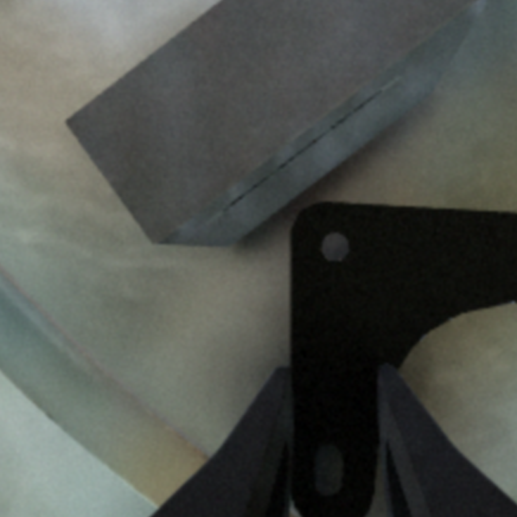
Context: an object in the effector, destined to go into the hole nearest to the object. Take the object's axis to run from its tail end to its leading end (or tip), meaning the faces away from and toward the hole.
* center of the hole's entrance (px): x=302, y=150
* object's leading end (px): x=300, y=210
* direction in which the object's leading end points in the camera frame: [-0.68, -0.73, 0.05]
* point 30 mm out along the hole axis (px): x=381, y=255
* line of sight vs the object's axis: 85°
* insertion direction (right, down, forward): [-0.60, -0.80, 0.07]
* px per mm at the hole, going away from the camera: 0.9
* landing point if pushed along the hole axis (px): x=272, y=173
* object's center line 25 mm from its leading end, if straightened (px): x=367, y=298

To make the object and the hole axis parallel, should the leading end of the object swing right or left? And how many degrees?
6° right

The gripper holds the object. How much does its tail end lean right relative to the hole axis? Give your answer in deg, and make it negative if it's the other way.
6

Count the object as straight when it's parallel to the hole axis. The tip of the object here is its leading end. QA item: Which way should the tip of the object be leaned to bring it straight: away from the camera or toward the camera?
The tip should be leaned 2° away from the camera.

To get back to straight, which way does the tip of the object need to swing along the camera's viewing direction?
Away from the camera
